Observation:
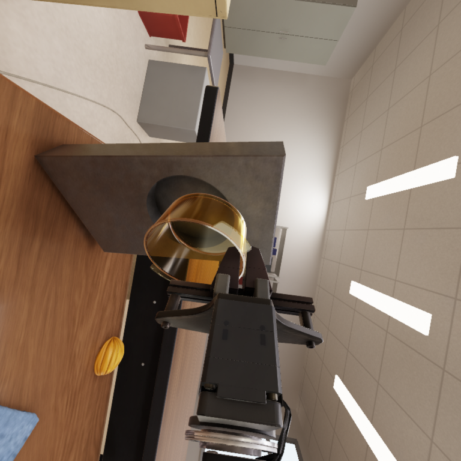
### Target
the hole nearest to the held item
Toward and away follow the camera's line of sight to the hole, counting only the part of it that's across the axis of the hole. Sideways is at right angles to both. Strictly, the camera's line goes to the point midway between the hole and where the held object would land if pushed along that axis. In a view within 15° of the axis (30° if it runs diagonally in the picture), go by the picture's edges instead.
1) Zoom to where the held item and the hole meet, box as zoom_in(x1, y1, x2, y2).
zoom_in(90, 140, 300, 350)
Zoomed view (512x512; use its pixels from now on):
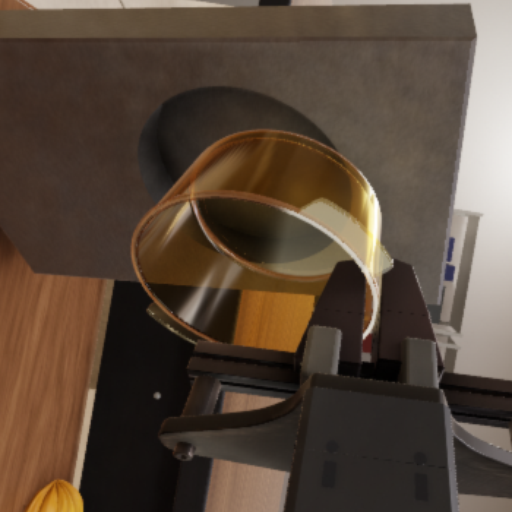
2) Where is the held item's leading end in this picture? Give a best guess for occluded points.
(284, 213)
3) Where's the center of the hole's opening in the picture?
(244, 188)
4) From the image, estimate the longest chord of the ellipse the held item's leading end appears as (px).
198
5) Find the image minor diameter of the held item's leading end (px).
141
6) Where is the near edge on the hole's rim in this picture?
(278, 99)
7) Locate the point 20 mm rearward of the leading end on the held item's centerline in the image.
(270, 249)
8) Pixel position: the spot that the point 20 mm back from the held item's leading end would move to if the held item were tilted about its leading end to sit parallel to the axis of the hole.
(272, 248)
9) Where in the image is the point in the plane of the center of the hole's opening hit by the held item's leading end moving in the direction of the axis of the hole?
(287, 207)
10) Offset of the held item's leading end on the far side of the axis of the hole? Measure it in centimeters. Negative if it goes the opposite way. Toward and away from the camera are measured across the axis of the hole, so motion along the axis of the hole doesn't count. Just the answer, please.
+0.04
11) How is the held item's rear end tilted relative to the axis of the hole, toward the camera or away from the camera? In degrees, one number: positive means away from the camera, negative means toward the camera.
+1
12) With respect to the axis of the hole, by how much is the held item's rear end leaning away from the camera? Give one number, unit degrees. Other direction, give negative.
+1
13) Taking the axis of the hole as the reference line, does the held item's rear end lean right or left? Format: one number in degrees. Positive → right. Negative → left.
-1
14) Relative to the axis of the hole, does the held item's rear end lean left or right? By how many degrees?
1 degree left
